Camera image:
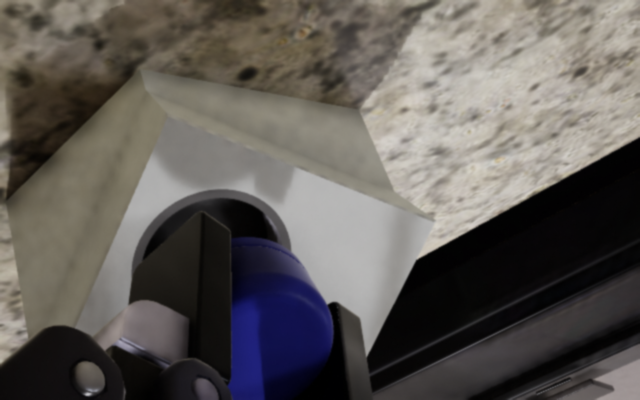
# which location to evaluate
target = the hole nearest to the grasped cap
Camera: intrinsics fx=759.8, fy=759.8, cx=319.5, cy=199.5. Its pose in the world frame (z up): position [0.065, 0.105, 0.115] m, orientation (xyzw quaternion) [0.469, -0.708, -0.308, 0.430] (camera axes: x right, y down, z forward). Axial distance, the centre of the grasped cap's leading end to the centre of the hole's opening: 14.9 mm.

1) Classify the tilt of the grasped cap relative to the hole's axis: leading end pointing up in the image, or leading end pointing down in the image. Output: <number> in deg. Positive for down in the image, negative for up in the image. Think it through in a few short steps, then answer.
Leading end at (238, 303)
10 mm back along its center line: (250, 329)
If it were straight, that would be at (253, 327)
The difference has a component of 2.1 px down in the image
At about 4.5 px/mm, that's 2.1 / 4.5 = 0.5 mm
Its back end leans asin(0.5 / 10) = 3° that way, so its leading end points up in the image
So: -3
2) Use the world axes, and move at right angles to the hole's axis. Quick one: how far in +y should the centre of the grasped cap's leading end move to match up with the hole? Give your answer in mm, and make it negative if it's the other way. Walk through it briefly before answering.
Move right ≈ -0.8 mm, along [-0.44, -0.90, 0.02]
Move down in the image ≈ -1.9 mm, along [-0.70, 0.36, 0.62]
y: -0.8 × -0.9 + -1.9 × 0.36 = 0.0 mm
So: 0.0
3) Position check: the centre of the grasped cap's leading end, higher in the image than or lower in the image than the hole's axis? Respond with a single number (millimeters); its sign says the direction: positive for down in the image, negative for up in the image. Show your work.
Leading end at (238, 303), hole at (214, 266)
Gap along the axis ≈ 14.9 mm
Pushed straight in, it lands at (218, 273)
Its miss has a component of 7.7 px down in the image
Scale that way ≈ 4.07 px/mm
Offset = 7.7 / 4.07 = 1.9 mm
So: 1.9
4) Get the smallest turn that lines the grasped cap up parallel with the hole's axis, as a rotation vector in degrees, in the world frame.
[4, 1, -3]
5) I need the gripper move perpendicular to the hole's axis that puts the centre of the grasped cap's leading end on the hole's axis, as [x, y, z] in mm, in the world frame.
[1.7, 0.0, -1.2]
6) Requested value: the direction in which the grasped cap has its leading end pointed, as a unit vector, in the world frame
[-0.56, 0.18, -0.81]
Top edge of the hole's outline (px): (210, 198)
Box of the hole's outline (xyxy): [141, 198, 283, 331]
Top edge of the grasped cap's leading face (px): (236, 236)
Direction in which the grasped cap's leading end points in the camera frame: [-0.32, -0.39, 0.87]
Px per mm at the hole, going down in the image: 4.1
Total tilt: 5°
